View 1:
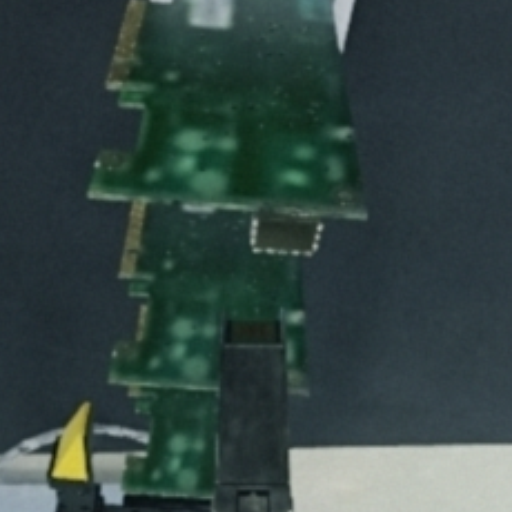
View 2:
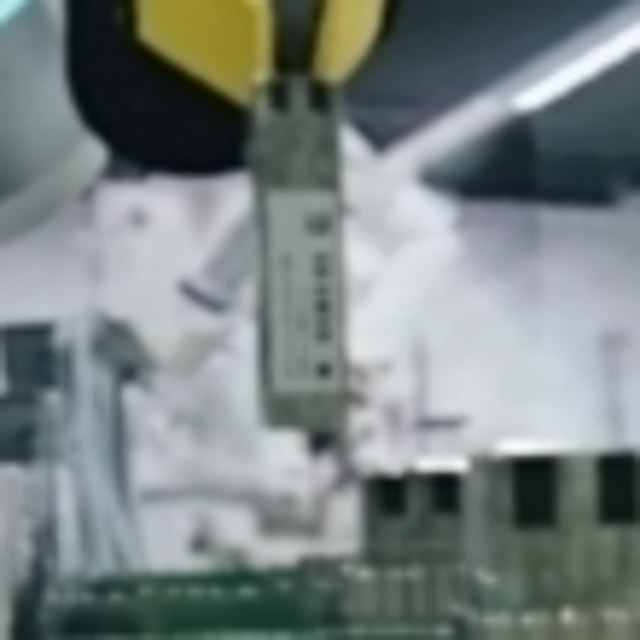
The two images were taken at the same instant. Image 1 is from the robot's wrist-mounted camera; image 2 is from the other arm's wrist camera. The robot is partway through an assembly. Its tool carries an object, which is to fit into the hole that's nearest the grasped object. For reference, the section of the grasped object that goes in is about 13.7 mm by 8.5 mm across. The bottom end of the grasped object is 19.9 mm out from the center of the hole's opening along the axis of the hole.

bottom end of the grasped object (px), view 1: (253, 316)
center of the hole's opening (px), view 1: (285, 236)
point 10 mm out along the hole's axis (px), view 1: (286, 267)
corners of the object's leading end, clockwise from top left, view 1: (221, 305), (285, 304), (284, 328), (223, 328)
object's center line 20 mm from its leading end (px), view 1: (253, 397)
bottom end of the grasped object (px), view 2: (302, 431)
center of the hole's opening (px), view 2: (345, 552)
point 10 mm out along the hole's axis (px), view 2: (343, 491)
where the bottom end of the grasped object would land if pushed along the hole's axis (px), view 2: (307, 554)
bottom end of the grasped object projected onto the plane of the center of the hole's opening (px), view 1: (254, 252)
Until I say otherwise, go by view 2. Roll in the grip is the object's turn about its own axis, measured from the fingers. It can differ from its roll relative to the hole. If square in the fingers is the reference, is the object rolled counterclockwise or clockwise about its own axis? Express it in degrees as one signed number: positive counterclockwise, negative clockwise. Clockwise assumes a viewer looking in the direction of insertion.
3
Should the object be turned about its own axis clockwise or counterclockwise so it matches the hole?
clockwise
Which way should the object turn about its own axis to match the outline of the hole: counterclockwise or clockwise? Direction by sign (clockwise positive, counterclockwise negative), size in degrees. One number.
7
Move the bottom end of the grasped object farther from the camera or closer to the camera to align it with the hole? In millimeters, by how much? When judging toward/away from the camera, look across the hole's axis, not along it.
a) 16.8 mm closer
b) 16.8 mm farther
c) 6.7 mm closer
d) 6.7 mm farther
d
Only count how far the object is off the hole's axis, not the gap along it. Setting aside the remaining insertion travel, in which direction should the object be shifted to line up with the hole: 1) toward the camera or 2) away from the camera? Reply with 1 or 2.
2
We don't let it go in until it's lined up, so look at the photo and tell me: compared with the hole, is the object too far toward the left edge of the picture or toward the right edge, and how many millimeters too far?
Toward the left edge, 6.1 mm
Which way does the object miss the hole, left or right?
left
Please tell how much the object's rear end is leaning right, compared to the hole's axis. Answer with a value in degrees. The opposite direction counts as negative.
1
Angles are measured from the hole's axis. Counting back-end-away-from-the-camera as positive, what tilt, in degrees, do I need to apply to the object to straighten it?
3 degrees
